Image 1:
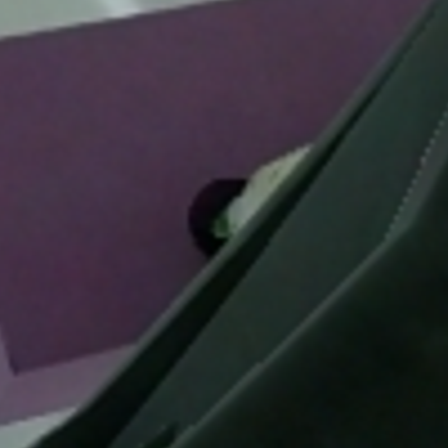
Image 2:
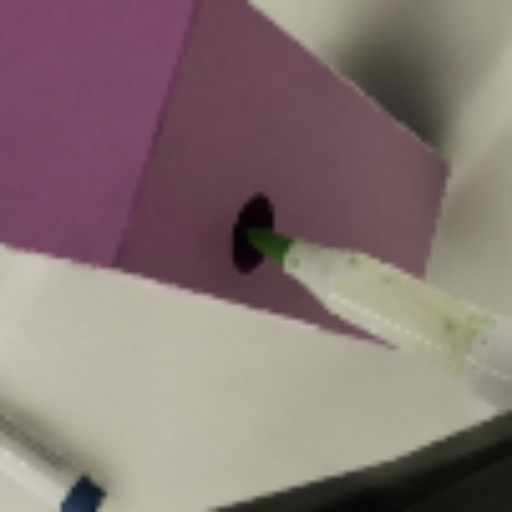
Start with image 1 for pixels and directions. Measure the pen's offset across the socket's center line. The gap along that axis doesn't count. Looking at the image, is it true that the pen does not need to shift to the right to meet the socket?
No

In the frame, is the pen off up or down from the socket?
down

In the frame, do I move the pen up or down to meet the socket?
up

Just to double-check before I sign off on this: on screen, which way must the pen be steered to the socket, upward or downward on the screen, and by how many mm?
Upward, 1.1 mm

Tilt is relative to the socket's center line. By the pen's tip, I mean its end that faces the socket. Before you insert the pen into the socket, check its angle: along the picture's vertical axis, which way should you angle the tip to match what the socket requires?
Down

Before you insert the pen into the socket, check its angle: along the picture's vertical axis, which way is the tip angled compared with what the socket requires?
Up
